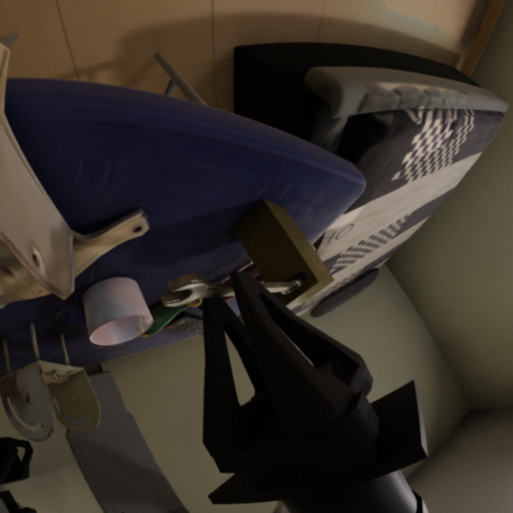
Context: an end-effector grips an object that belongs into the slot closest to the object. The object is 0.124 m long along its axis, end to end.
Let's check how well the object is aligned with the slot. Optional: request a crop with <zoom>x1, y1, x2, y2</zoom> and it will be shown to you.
<zoom>240, 230, 340, 330</zoom>
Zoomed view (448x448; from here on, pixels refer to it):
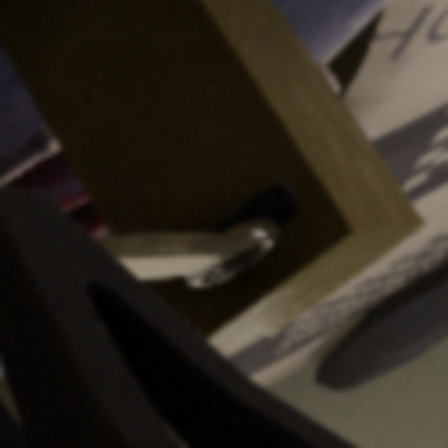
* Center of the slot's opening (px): [244, 229]
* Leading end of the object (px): [253, 251]
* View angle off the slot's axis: 26°
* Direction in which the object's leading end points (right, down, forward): [0.56, 0.07, 0.83]
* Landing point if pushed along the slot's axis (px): [255, 251]
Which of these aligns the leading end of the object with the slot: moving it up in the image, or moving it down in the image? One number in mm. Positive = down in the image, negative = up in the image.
-4.2
